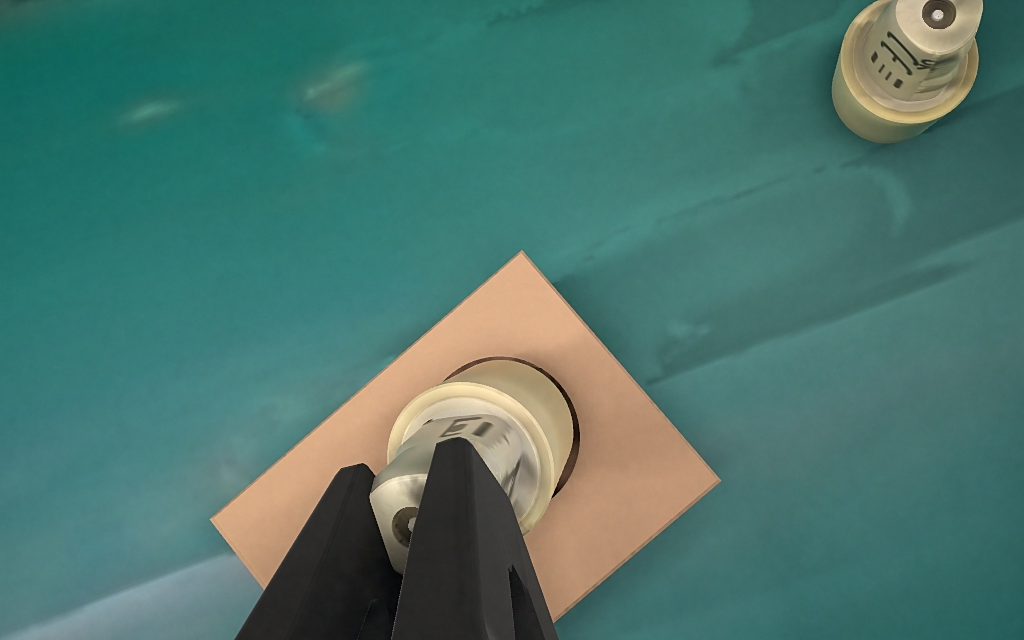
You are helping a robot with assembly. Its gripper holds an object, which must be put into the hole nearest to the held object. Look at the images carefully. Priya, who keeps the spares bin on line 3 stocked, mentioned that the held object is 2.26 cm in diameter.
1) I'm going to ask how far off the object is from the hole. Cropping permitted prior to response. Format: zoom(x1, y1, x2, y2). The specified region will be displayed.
zoom(340, 270, 640, 570)
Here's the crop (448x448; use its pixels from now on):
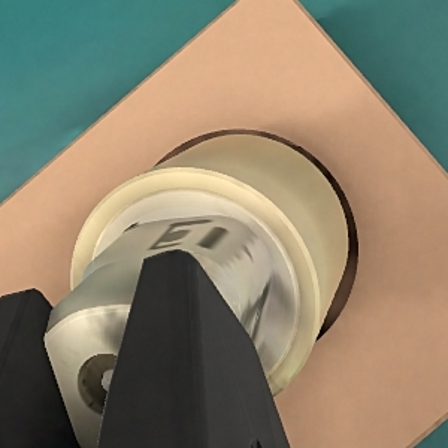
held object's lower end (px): (248, 233)
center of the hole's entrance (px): (239, 247)
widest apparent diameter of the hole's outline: 240 px
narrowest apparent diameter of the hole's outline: 233 px
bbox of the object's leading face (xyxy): [150, 132, 349, 332]
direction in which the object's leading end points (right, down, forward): [0.24, -0.18, 0.95]
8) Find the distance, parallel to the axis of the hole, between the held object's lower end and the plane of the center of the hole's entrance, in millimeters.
Can't tell exactly when looking along the axis: about 0 to 16 mm. A look from the side would settle it.
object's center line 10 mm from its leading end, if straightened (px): (234, 233)
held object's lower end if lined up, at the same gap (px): (232, 248)
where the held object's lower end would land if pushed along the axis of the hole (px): (255, 233)
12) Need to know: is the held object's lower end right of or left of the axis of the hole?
right
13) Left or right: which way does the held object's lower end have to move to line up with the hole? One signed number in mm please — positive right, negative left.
-2
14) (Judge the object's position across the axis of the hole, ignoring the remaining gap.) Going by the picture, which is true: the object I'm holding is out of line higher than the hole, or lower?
higher
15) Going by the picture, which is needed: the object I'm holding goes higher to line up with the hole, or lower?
lower
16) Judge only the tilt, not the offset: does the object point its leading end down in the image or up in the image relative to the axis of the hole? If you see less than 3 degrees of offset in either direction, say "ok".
up
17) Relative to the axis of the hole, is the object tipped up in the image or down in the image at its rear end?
down
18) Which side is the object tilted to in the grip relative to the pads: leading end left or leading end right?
right
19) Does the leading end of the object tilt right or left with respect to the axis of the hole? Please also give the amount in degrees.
right, 7 degrees
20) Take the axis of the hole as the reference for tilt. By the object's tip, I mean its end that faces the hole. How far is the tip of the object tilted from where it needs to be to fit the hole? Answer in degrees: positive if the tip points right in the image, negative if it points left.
+7°
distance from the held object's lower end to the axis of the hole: 2 mm
